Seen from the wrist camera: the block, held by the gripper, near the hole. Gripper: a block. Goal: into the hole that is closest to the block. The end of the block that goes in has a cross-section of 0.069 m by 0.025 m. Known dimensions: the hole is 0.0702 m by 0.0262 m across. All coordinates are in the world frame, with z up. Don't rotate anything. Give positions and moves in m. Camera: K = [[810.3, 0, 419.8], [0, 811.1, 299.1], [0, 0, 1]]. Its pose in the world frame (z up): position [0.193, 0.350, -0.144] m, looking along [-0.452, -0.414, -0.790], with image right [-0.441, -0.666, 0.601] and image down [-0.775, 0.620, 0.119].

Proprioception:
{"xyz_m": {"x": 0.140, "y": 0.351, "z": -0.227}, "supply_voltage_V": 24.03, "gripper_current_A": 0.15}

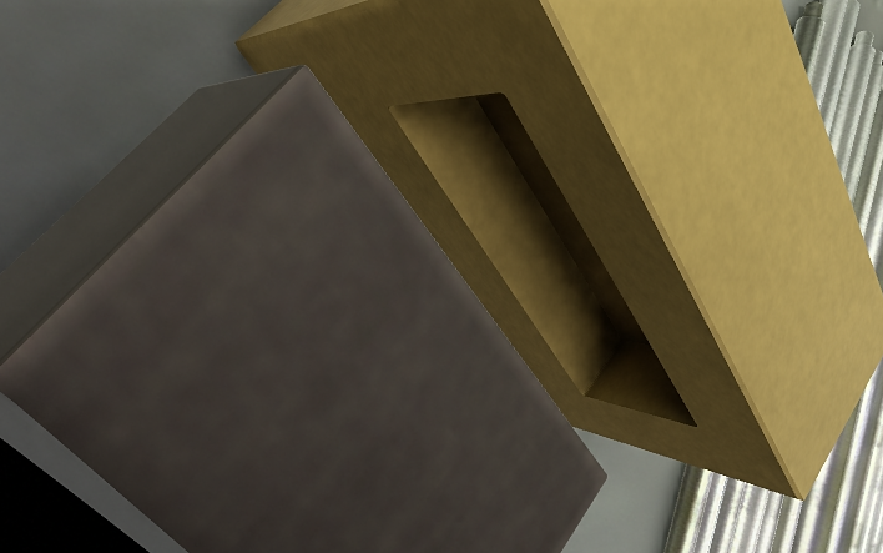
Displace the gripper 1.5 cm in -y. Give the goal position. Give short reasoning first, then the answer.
Now at {"x": 0.140, "y": 0.351, "z": -0.227}
Move by {"x": 0.000, "y": -0.015, "z": 0.000}
x: 0.140 + 0.000 = 0.140
y: 0.351 - 0.015 = 0.336
z: -0.227 + 0.000 = -0.227
Answer: {"x": 0.140, "y": 0.336, "z": -0.227}

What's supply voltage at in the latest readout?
24.03 V

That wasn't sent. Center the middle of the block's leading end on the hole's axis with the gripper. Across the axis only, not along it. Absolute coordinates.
{"x": 0.117, "y": 0.348, "z": -0.237}
